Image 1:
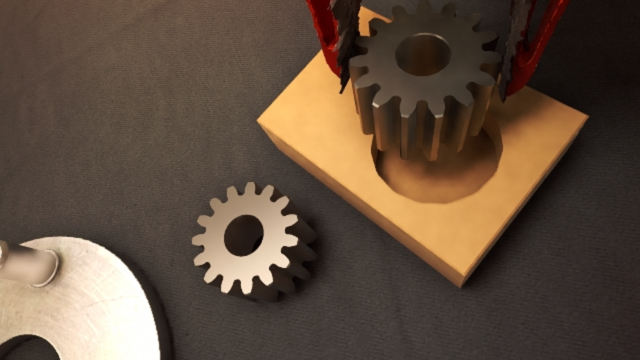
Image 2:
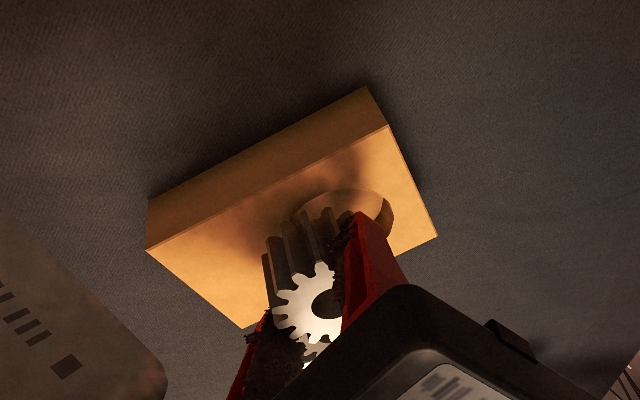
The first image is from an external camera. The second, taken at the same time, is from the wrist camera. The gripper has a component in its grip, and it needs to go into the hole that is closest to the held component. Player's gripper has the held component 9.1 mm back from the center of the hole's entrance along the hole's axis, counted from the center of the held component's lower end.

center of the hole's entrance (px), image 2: [340, 230]
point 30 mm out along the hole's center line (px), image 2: [361, 291]
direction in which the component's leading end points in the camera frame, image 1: [0.18, 0.42, 0.89]
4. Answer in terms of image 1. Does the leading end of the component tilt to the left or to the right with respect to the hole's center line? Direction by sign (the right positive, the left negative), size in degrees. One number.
-4.2
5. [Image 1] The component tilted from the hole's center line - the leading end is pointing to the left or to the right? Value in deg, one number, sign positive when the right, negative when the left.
-4.2
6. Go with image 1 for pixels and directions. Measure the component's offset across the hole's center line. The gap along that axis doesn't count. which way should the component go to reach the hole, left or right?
right
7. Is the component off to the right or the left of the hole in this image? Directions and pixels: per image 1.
The left
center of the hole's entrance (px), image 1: [434, 143]
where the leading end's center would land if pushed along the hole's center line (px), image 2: [313, 234]
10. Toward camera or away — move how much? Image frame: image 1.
9.9 mm toward the camera.
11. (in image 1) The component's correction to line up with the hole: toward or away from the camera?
Toward
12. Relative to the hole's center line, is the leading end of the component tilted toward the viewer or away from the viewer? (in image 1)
toward
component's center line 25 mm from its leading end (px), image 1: [423, 55]
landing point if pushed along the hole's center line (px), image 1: [420, 119]
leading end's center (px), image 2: [318, 251]
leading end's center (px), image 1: [419, 106]
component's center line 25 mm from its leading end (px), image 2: [333, 302]
